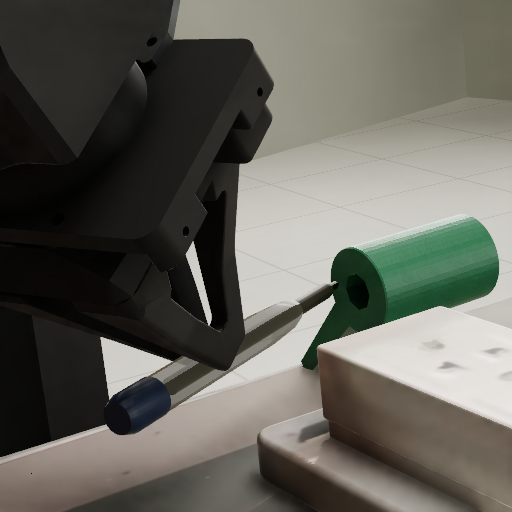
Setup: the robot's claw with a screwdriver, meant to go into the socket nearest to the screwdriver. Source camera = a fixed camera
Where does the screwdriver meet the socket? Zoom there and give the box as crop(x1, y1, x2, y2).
crop(220, 190, 380, 350)
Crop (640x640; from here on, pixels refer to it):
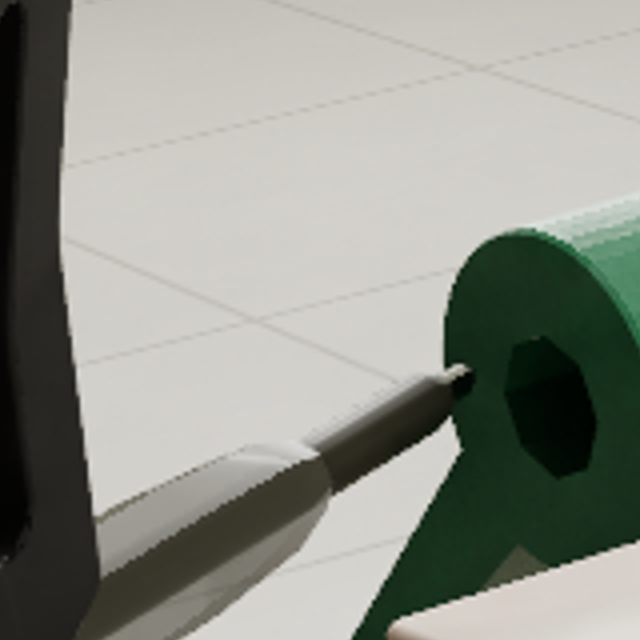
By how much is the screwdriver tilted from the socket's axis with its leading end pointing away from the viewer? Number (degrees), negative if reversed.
+21
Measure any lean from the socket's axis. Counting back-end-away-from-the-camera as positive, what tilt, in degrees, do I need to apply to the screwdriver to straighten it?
21 degrees
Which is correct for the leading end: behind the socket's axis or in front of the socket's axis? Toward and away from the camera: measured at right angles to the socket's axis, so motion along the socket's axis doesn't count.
Behind
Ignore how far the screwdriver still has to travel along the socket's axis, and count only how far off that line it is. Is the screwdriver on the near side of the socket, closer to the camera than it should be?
No
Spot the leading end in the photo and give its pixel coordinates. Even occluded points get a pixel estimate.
(477, 369)
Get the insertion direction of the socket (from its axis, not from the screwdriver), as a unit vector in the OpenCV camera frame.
[0.82, -0.24, 0.51]
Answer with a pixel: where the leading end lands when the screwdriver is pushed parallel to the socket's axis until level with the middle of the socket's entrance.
(480, 368)
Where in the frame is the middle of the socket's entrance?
(550, 407)
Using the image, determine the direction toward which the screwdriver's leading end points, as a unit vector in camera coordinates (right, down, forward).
[0.55, -0.29, 0.78]
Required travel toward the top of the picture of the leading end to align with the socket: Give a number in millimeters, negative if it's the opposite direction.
-5
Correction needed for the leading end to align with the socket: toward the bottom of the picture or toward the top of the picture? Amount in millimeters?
5 mm down
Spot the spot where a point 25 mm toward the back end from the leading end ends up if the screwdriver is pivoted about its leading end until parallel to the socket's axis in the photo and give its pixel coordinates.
(245, 441)
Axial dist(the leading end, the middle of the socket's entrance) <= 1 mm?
Yes
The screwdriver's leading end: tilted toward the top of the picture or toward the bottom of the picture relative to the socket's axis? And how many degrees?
8° up
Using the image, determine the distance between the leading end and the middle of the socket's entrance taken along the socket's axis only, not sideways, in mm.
0
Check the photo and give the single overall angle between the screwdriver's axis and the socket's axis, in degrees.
22
